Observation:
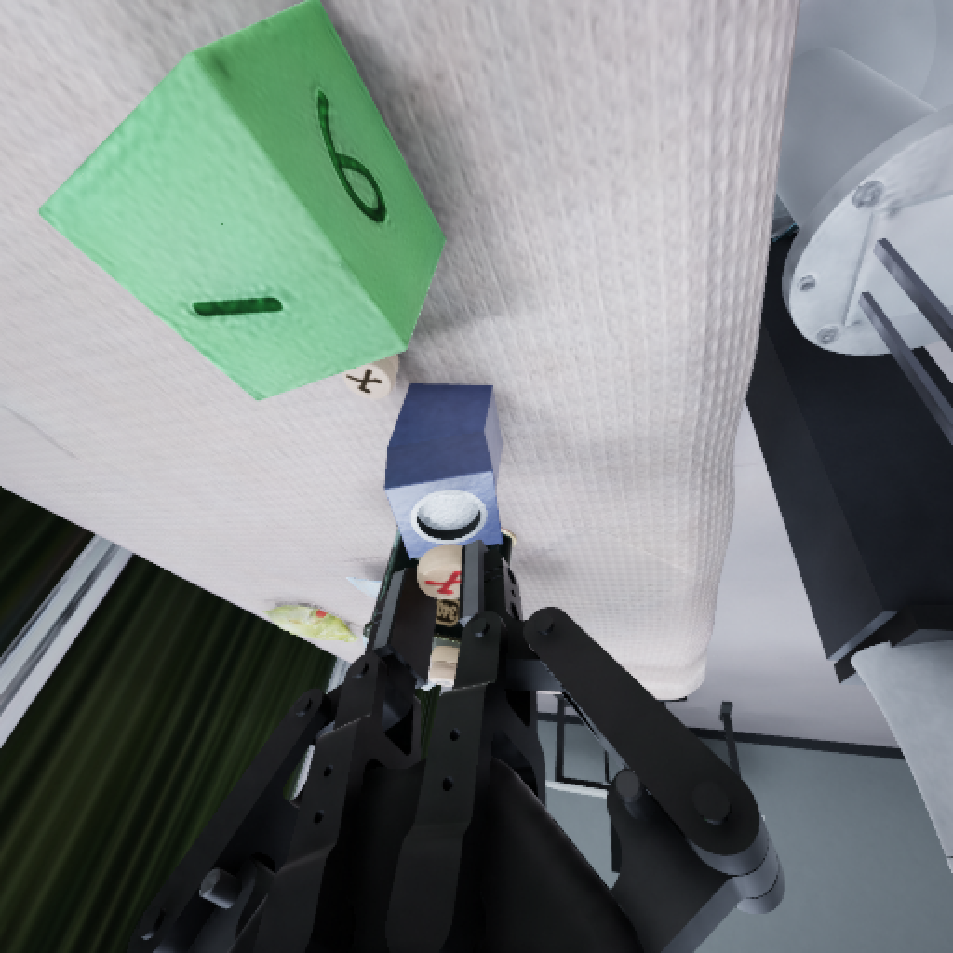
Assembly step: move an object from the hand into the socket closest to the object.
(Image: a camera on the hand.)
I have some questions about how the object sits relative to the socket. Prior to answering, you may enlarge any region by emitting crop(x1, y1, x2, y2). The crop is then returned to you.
crop(370, 480, 560, 670)
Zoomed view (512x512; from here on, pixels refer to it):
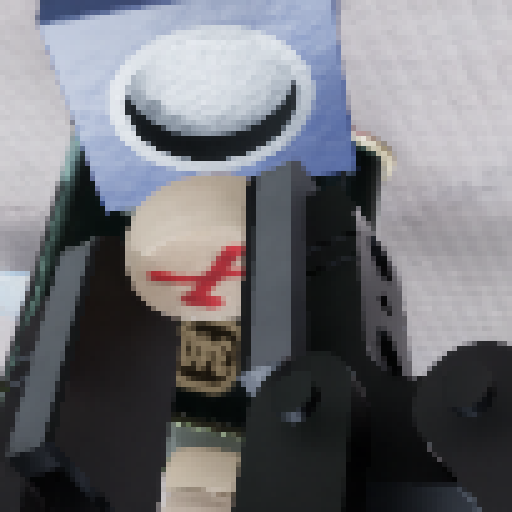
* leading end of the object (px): (211, 219)
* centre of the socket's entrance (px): (212, 102)
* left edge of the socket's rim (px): (125, 110)
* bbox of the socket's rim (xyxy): [124, 38, 298, 161]
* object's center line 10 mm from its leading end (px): (215, 278)
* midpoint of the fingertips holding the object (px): (211, 283)
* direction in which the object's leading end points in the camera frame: [-0.11, -0.68, 0.73]
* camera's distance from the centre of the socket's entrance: 19.3 cm
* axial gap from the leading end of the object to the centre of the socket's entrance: 27.1 mm
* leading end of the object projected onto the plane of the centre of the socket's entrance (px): (201, 88)
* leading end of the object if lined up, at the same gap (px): (223, 233)

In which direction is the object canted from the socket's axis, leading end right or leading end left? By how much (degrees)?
0.2° right

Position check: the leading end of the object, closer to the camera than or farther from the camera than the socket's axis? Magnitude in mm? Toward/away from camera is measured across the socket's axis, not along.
3.5 mm closer
